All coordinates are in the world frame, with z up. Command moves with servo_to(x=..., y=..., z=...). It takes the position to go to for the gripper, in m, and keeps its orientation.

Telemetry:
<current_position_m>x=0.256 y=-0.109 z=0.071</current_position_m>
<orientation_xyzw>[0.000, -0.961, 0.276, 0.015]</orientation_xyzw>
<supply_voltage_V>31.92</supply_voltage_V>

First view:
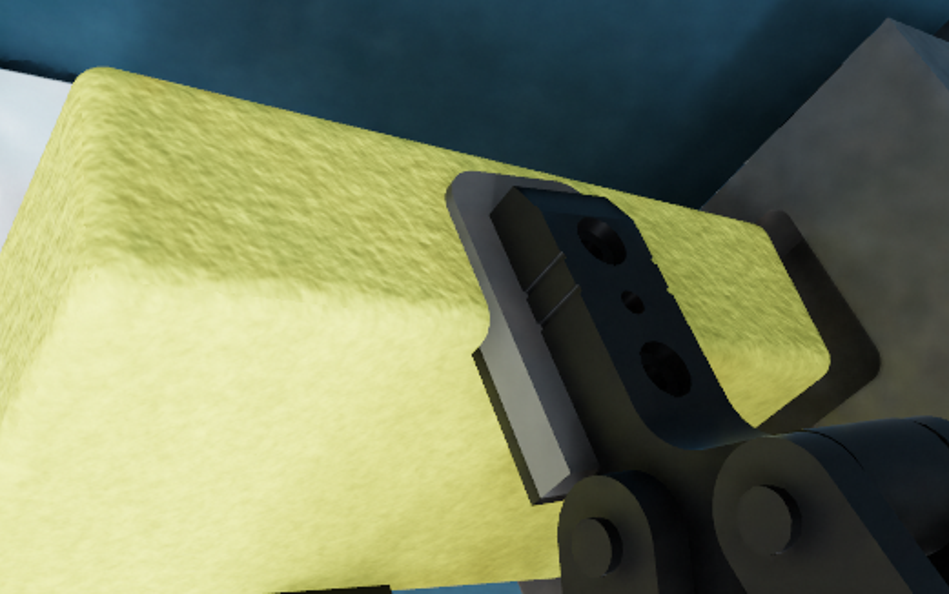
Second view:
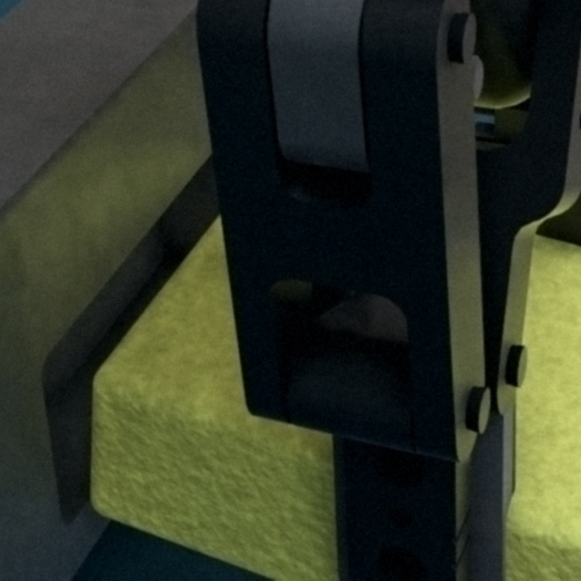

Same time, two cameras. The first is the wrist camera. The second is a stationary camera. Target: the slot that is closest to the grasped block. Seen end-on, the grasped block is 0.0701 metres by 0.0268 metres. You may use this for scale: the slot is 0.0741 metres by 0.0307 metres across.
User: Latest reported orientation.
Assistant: [0.000, -0.961, 0.276, 0.015]
